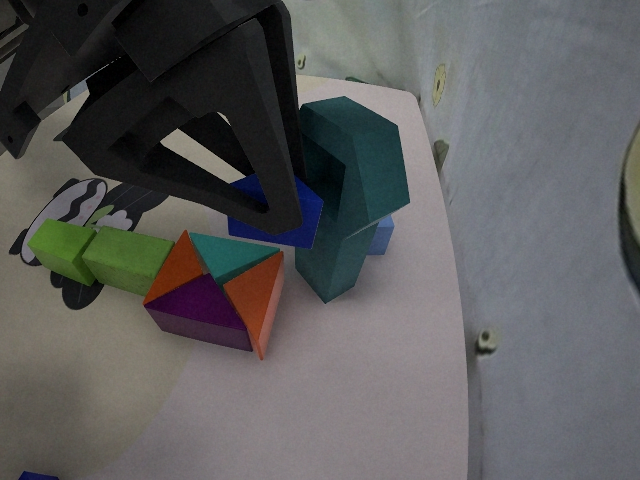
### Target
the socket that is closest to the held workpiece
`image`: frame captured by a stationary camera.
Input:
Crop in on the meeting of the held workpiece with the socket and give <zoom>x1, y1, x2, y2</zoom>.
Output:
<zoom>170, 80, 400, 310</zoom>
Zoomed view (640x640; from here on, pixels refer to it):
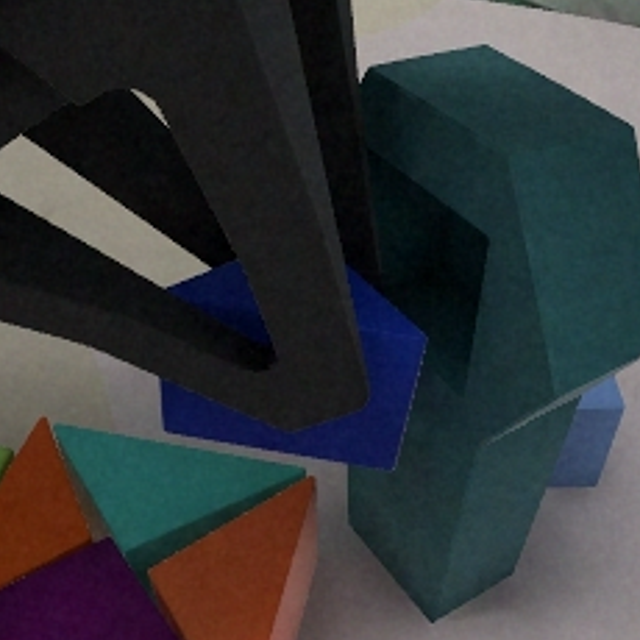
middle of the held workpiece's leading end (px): (354, 352)
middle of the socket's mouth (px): (415, 272)
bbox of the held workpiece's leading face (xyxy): [295, 230, 431, 469]
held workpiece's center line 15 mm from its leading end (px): (273, 389)
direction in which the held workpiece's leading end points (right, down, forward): [0.74, -0.41, 0.53]
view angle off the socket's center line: 59°
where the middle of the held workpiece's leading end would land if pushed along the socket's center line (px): (409, 329)
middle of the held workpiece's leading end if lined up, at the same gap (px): (357, 294)
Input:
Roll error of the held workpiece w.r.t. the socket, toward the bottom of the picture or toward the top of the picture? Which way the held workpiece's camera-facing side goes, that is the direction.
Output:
down
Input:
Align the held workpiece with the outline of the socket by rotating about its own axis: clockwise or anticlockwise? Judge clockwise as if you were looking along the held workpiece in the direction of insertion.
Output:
anticlockwise
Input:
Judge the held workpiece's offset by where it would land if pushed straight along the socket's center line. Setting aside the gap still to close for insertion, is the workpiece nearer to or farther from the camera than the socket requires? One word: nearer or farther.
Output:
farther
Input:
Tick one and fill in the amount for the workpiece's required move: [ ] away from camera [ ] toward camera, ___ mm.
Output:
Toward camera, 8.0 mm
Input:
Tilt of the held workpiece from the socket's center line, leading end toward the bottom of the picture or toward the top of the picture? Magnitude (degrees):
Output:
1° up
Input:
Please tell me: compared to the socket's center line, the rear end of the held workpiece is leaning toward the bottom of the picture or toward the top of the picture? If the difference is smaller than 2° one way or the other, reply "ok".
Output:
ok
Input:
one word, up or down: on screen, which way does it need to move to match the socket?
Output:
up
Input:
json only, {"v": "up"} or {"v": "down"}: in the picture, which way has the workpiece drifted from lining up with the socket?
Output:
{"v": "down"}
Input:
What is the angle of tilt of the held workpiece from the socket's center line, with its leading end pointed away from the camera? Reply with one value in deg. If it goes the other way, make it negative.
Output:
6
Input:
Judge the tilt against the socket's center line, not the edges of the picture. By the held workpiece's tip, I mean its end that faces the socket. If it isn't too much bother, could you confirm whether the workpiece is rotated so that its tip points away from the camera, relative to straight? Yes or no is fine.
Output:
Yes
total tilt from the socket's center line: 6°
